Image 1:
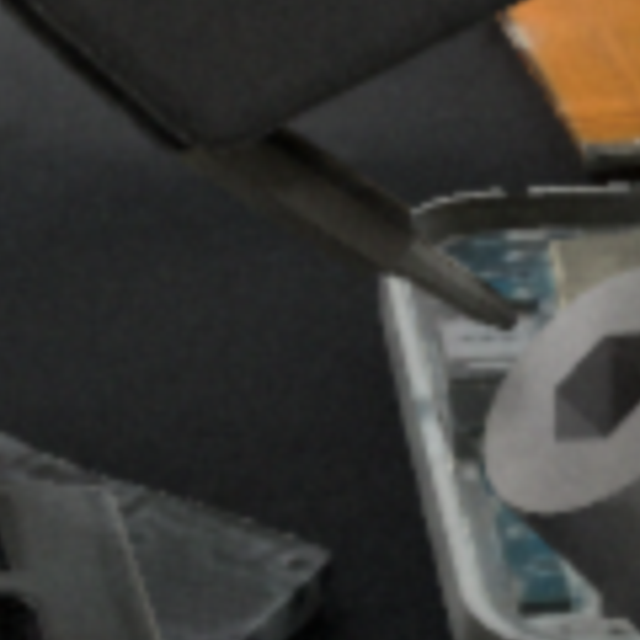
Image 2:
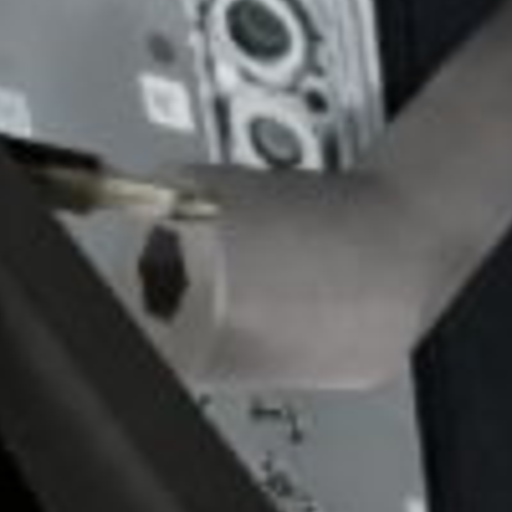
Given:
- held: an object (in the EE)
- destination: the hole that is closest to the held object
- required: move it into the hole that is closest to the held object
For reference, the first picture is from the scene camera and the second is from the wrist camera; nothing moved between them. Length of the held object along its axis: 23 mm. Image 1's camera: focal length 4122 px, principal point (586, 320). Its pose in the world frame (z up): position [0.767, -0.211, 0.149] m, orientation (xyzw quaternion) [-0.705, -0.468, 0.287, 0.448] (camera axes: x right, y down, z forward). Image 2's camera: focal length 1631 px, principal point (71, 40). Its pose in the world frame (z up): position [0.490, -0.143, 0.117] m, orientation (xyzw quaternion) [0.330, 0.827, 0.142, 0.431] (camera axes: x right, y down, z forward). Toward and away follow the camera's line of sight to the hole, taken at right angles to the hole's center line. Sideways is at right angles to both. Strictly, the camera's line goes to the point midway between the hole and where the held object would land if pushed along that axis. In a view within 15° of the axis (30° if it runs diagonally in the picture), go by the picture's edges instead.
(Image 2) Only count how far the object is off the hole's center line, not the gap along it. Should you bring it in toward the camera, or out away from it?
Out away from it
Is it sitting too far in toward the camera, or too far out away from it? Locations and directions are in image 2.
Too far in toward the camera
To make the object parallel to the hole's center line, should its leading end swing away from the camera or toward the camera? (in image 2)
Away
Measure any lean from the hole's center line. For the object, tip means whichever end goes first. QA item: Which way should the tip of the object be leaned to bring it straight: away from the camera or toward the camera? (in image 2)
The tip should be leaned 3.7° away from the camera.
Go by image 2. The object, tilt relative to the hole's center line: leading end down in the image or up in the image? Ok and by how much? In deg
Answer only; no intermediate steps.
9.2 deg down
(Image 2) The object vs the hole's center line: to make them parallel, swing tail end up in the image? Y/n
No
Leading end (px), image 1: (511, 322)
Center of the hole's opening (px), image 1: (605, 386)
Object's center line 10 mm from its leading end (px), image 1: (378, 236)
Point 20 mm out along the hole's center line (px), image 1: (372, 155)
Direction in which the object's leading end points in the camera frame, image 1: [0.69, 0.45, 0.56]
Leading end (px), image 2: (213, 212)
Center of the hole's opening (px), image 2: (162, 273)
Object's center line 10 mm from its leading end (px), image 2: (79, 182)
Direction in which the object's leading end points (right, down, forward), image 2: [0.91, 0.23, 0.33]
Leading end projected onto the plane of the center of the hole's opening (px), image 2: (222, 213)
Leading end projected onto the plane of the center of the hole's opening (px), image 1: (519, 330)
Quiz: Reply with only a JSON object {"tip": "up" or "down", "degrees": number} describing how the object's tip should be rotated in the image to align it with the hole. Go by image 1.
{"tip": "down", "degrees": 9.9}
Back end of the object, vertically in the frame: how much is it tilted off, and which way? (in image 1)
9.9°, down
